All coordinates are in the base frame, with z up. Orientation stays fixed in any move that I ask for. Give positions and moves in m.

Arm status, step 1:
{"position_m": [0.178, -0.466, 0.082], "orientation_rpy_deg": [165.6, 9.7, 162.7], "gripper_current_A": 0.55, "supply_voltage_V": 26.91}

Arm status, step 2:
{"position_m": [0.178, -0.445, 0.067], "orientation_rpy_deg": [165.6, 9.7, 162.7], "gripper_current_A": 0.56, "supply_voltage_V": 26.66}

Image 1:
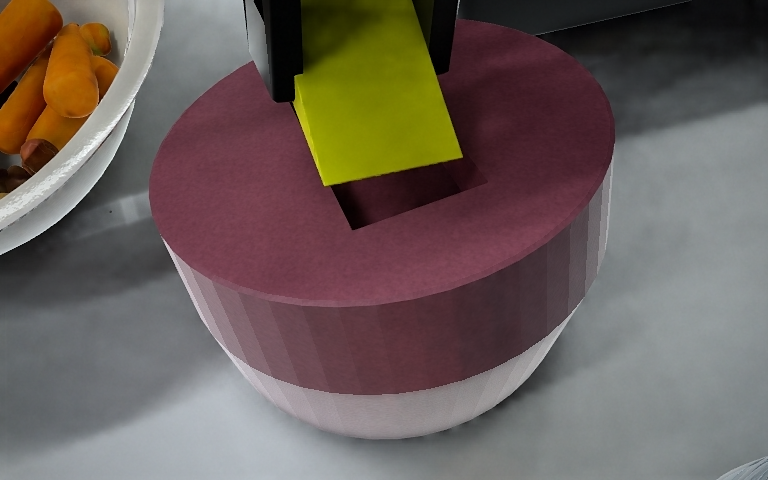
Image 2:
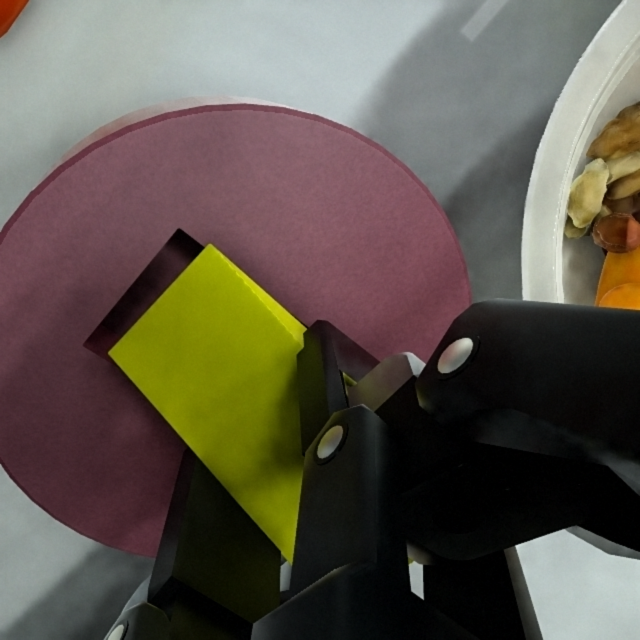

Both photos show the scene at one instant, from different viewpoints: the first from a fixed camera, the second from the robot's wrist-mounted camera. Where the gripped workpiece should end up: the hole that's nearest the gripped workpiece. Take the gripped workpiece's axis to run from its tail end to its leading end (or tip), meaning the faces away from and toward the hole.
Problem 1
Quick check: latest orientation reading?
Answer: [165.6, 9.7, 162.7]
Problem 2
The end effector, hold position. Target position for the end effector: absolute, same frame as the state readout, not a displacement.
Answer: [0.178, -0.445, 0.067]
